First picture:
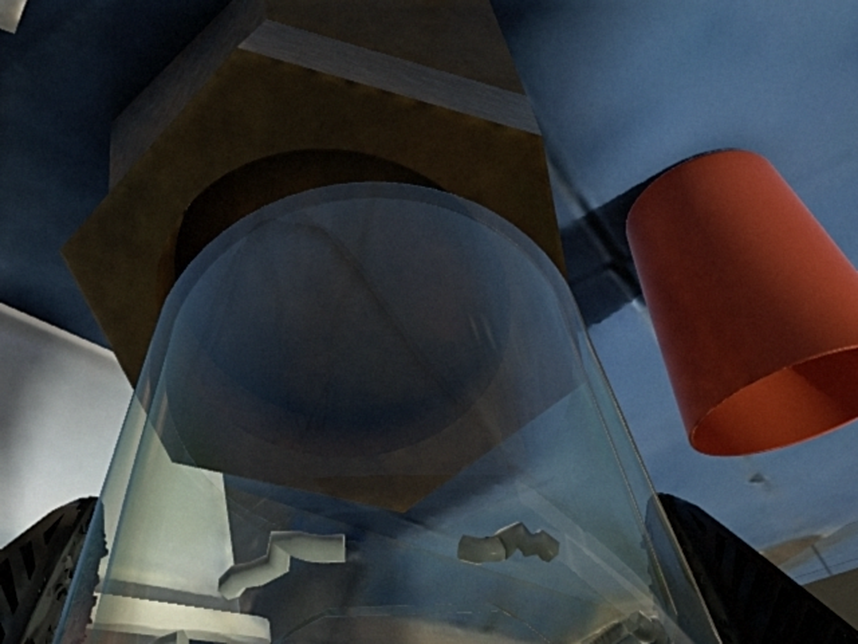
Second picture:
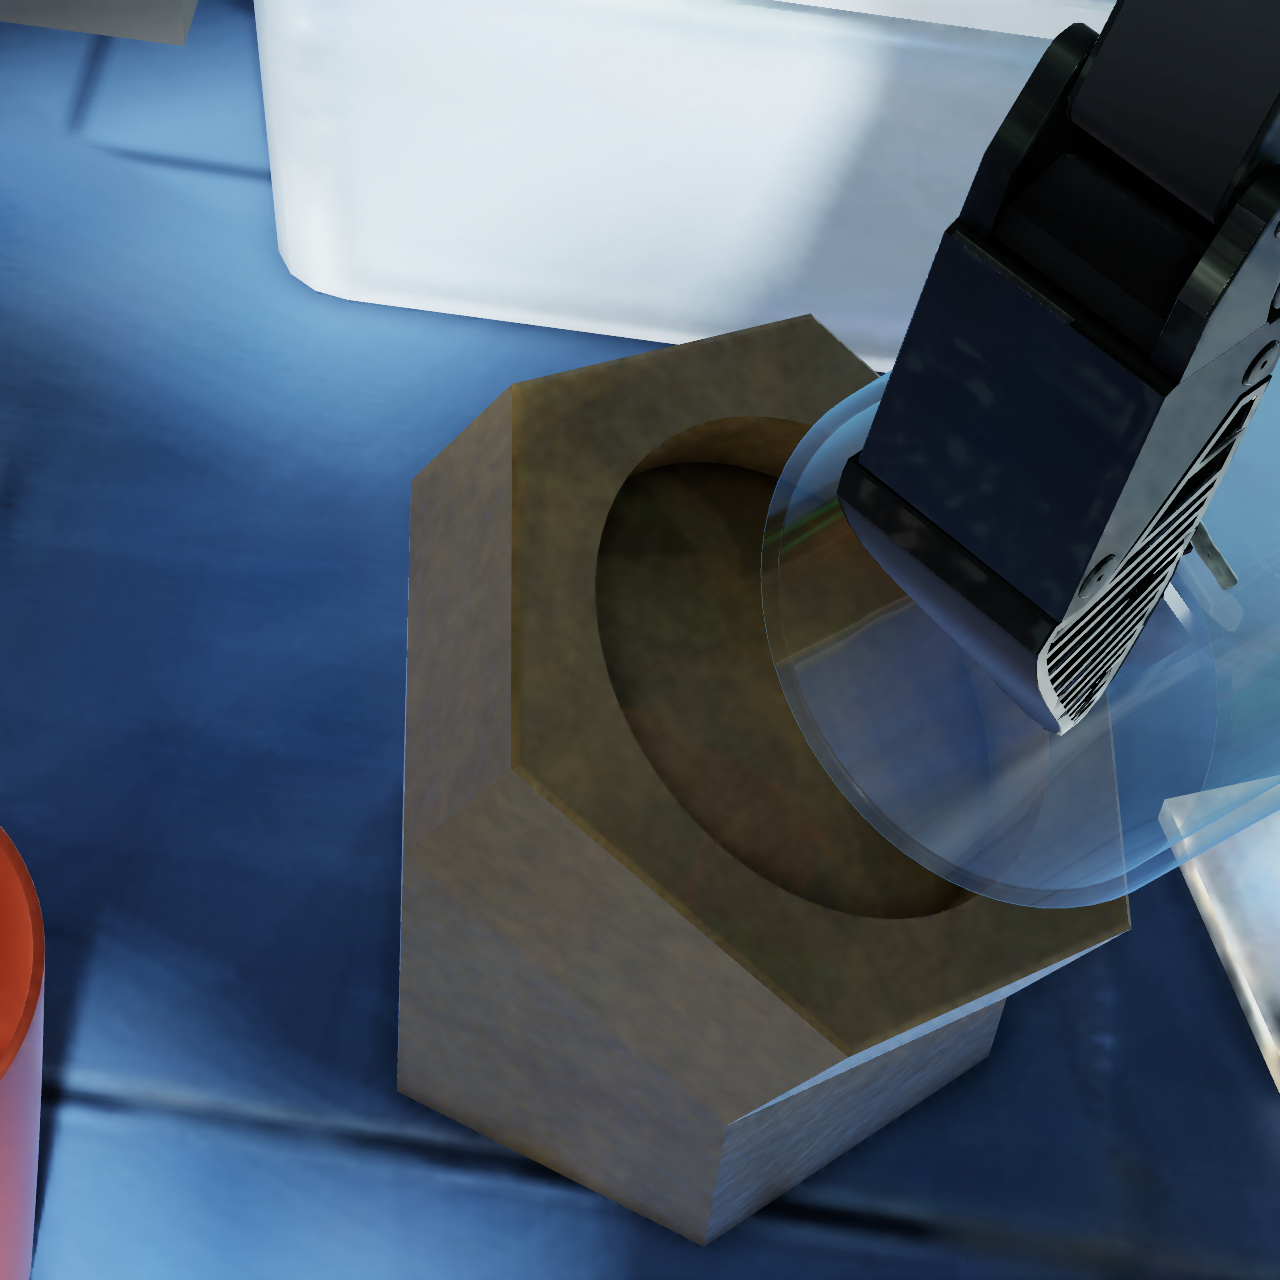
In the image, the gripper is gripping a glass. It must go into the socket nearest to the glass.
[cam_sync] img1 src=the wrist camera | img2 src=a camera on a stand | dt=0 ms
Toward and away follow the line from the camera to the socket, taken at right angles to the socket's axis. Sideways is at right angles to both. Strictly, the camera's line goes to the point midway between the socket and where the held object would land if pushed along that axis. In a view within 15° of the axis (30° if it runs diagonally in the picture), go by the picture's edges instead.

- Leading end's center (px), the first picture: (374, 389)
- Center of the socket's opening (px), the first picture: (334, 320)
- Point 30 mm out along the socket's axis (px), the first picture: (316, 401)
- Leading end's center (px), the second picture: (1003, 635)
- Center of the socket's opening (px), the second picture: (830, 660)
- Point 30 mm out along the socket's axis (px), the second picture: (957, 568)
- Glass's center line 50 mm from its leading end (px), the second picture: (1247, 488)
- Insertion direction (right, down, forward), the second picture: [-0.53, 0.42, 0.74]
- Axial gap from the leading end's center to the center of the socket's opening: 39.9 mm
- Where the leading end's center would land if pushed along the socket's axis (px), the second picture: (828, 755)
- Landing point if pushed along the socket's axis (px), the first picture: (386, 281)
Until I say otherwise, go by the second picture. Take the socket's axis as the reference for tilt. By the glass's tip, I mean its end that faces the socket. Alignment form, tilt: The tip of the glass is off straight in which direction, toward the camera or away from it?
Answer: The tip is off straight by 5.8° away from the camera.
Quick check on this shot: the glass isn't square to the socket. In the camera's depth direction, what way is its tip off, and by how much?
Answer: Away from the camera, 5.8°
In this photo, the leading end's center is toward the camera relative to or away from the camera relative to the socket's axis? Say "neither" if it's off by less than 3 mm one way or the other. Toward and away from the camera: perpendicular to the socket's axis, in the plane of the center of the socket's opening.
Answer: Toward
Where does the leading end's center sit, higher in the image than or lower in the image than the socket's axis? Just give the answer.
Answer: Lower
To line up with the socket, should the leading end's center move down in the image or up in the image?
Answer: Up
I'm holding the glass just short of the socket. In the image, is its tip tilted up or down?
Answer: Up
